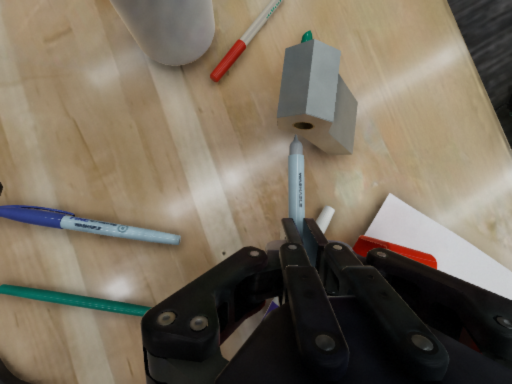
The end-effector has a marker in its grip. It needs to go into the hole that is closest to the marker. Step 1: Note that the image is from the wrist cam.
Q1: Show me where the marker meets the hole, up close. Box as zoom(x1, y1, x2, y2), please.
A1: zoom(250, 100, 350, 200)
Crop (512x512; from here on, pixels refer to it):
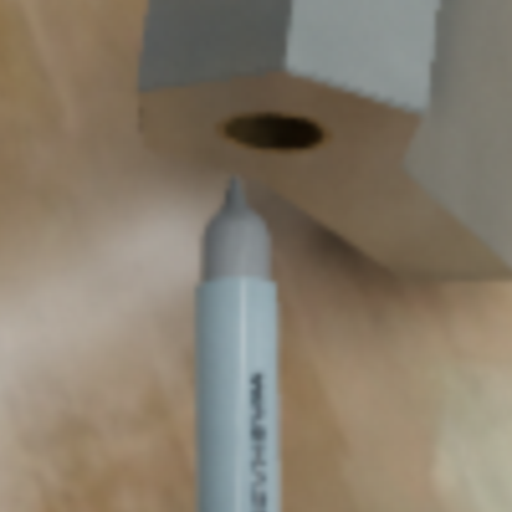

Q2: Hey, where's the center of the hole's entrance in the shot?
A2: (274, 133)

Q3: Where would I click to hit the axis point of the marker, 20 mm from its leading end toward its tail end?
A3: (235, 327)

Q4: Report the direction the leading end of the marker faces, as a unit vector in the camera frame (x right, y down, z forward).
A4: [0.01, -0.99, 0.12]

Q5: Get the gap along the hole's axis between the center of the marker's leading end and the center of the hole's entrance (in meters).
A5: 0.0040

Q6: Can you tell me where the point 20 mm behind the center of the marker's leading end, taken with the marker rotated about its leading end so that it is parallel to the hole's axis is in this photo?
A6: (216, 327)

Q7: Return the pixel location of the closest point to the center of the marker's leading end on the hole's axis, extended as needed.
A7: (270, 163)

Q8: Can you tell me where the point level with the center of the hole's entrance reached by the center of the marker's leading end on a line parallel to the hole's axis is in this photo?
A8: (238, 147)

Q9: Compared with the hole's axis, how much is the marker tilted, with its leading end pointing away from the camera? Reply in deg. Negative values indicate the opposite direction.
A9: 1

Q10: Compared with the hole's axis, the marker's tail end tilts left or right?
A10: Right

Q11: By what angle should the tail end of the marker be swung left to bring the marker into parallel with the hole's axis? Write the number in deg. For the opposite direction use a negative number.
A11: 7

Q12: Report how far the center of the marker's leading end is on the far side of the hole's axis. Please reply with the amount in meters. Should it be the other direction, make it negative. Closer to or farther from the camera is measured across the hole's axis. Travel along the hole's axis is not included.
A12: 0.0064
